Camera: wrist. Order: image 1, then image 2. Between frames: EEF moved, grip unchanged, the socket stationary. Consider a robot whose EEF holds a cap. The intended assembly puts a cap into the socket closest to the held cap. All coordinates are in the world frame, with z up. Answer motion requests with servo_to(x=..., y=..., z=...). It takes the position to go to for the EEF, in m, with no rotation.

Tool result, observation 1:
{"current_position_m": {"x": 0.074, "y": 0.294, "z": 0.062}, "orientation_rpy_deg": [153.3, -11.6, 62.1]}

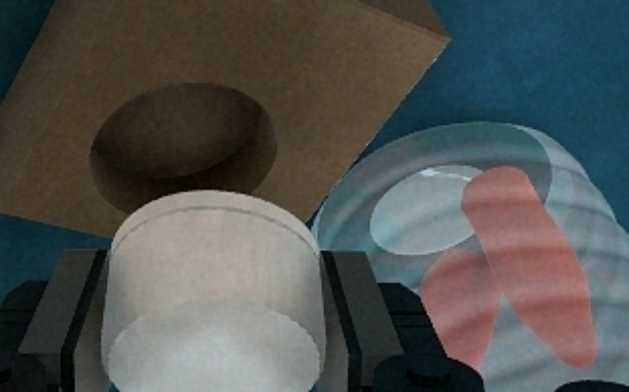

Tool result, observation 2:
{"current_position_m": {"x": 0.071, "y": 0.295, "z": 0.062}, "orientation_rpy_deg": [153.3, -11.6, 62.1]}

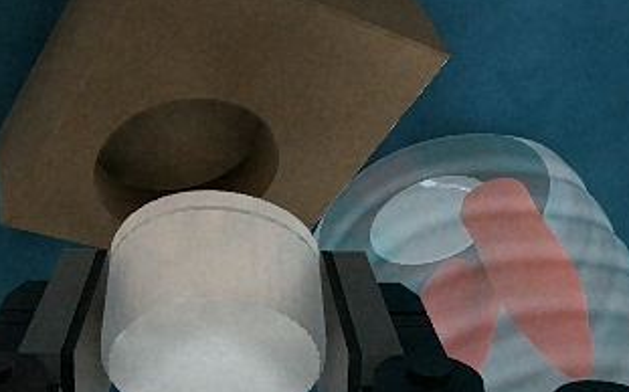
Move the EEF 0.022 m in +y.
servo_to(x=0.071, y=0.317, z=0.062)
